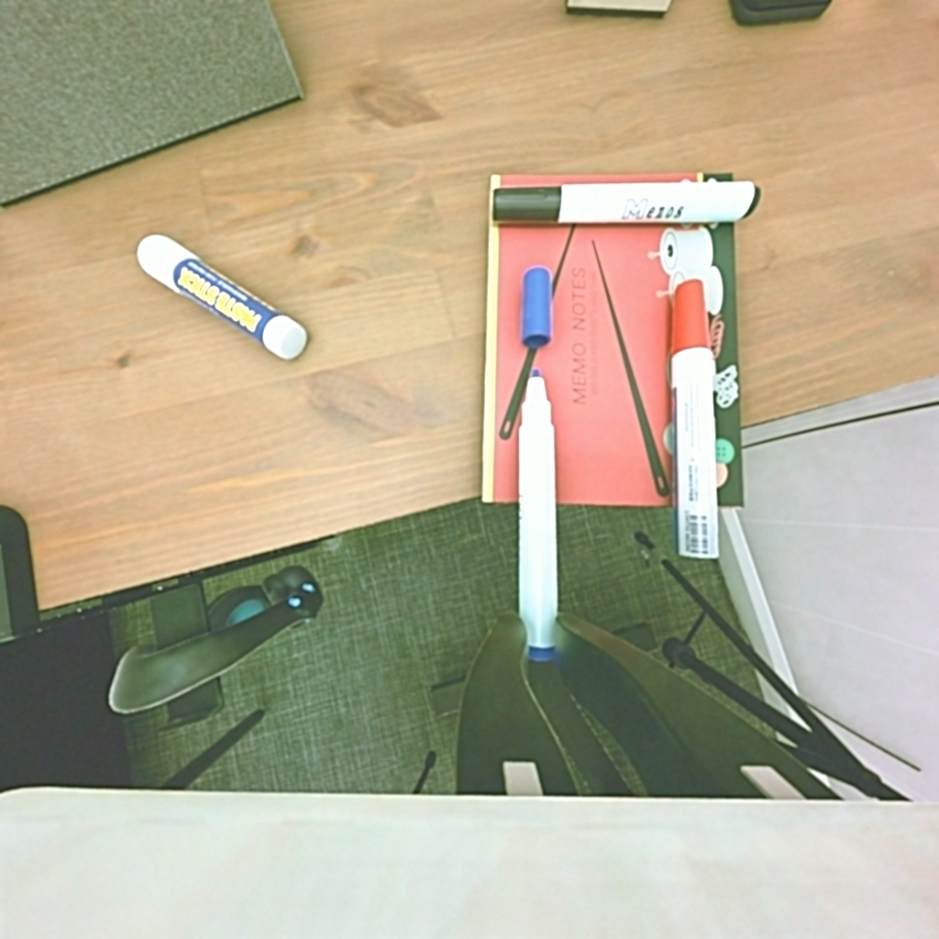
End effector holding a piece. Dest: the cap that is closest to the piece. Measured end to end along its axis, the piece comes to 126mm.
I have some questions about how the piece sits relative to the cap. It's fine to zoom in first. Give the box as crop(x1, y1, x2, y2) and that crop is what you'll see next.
crop(450, 300, 570, 420)
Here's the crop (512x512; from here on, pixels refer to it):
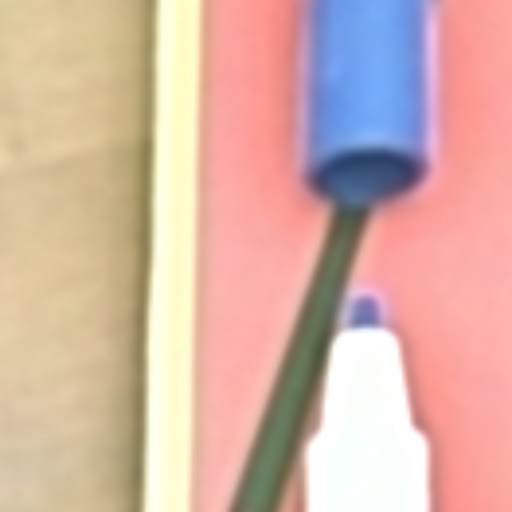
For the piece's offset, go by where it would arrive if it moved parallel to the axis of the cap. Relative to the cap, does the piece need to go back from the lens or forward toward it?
Back from the lens, 3 mm.
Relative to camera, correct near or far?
Far
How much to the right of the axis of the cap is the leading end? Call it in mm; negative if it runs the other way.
0
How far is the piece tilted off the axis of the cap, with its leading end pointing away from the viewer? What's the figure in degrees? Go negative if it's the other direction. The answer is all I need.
5
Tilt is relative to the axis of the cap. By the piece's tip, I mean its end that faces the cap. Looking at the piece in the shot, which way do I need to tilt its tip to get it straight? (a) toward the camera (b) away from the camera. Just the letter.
a
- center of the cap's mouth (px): (365, 176)
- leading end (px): (364, 296)
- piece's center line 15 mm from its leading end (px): (365, 423)
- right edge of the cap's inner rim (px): (420, 172)
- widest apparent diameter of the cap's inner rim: 108 px
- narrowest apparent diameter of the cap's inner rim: 52 px
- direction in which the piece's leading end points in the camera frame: [0.03, -0.98, 0.18]
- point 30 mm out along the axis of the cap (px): (363, 429)
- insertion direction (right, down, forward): [0.03, -0.99, 0.10]
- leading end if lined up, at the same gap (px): (364, 308)
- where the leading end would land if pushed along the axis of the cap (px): (366, 162)
